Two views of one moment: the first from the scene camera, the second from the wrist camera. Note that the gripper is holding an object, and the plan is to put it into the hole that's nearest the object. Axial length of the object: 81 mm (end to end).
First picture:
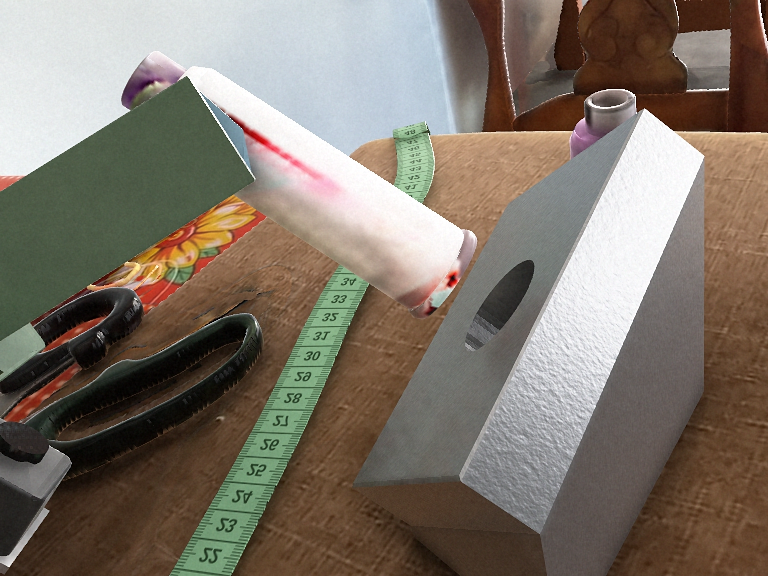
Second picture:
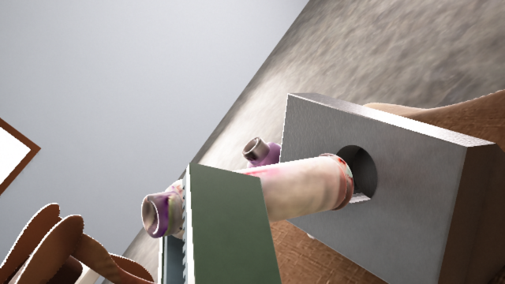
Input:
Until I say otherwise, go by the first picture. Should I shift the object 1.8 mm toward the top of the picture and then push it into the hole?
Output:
Yes. It's already straight, so go ahead.
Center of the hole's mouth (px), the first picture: (498,305)
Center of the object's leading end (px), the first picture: (447,277)
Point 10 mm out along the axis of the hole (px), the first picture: (464,280)
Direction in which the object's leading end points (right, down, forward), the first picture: [0.82, 0.55, 0.17]
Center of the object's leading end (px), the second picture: (332,181)
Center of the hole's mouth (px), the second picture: (353,174)
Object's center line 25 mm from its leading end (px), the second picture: (285,189)
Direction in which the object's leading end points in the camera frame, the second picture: [0.80, -0.07, 0.60]
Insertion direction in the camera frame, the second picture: [0.81, -0.06, 0.58]
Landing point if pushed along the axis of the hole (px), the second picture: (355,178)
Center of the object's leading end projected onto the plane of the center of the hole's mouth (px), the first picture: (494,311)
